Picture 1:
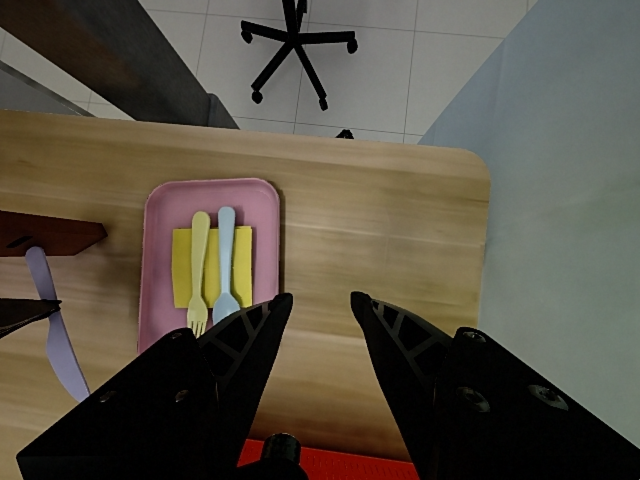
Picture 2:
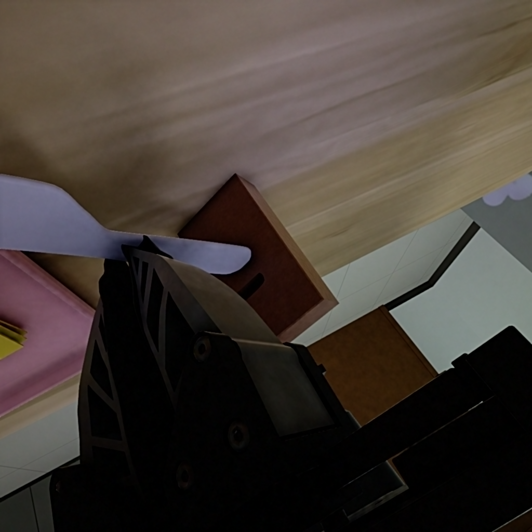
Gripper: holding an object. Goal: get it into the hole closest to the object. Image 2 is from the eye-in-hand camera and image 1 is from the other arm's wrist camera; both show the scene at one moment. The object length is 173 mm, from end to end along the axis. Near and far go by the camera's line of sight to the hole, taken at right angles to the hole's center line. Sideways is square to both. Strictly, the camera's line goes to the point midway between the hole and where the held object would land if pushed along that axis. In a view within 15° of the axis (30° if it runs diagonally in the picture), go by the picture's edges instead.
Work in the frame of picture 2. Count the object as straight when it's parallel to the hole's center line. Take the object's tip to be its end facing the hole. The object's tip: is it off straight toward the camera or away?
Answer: Away, by 4°.

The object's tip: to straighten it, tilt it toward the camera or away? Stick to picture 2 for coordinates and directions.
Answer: Toward, by 4°.

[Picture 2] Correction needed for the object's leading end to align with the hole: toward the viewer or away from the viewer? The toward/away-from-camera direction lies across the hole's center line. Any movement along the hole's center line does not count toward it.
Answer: Toward

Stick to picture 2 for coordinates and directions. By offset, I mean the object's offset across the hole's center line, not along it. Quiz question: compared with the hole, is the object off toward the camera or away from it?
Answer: Away from it

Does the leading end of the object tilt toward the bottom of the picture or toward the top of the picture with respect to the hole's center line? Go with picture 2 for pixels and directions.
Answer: Up

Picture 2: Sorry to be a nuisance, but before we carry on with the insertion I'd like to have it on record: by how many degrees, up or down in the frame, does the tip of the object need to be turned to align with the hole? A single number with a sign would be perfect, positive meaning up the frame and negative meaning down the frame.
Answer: -5°

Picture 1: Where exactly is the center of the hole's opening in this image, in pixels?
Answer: [18, 241]

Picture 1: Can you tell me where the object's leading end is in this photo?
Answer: [32, 247]

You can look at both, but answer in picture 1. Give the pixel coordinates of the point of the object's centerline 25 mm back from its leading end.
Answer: [38, 267]

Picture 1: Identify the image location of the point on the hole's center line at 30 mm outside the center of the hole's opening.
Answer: [31, 267]

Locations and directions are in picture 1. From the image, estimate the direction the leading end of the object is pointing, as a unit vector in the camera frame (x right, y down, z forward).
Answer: [-0.52, -0.83, 0.17]

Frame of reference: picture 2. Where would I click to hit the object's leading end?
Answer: [244, 263]

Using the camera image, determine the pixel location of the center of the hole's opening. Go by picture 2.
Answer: [247, 290]

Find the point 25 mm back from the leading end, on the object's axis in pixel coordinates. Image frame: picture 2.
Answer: [215, 258]

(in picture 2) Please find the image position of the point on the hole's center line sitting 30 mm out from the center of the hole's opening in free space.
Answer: [210, 283]

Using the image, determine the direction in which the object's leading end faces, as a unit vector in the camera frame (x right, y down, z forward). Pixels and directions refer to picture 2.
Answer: [0.48, 0.08, 0.87]

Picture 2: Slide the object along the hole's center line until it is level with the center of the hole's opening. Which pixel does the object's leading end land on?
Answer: [246, 264]

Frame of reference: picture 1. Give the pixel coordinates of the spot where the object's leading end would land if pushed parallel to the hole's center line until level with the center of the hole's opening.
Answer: [31, 245]

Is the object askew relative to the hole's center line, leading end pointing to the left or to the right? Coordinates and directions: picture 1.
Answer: Right

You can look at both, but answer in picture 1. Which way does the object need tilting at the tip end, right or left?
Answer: Left
